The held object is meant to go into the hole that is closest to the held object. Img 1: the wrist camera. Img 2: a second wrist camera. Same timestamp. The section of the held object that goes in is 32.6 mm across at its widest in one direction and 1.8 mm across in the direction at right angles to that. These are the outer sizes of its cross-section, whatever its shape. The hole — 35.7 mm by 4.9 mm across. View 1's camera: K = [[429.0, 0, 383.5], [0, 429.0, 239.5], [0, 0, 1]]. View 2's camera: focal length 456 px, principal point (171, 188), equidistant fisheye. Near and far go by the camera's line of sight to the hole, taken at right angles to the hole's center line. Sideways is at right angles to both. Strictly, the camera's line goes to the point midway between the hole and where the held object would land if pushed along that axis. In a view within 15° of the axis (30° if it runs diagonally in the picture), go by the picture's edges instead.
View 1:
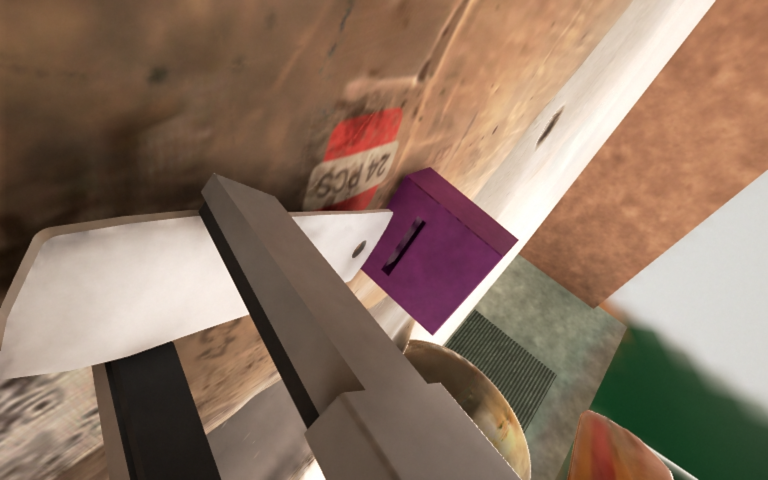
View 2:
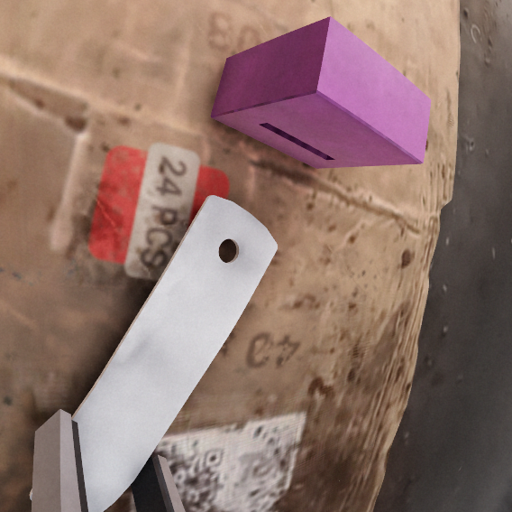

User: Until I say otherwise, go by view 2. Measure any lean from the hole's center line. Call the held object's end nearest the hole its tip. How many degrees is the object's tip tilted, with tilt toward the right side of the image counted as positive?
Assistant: 14°

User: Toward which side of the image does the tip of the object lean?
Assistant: Right

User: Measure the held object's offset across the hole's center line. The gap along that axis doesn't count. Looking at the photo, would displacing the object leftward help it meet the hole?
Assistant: No

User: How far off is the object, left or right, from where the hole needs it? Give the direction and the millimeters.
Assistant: 11 mm left

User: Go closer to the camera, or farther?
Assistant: Farther.

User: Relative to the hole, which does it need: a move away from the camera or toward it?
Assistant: away

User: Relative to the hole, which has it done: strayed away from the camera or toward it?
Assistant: toward

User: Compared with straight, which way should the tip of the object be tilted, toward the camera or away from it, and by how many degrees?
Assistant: Toward the camera, 11°

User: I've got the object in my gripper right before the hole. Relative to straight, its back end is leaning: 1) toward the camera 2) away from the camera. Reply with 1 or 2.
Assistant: 1
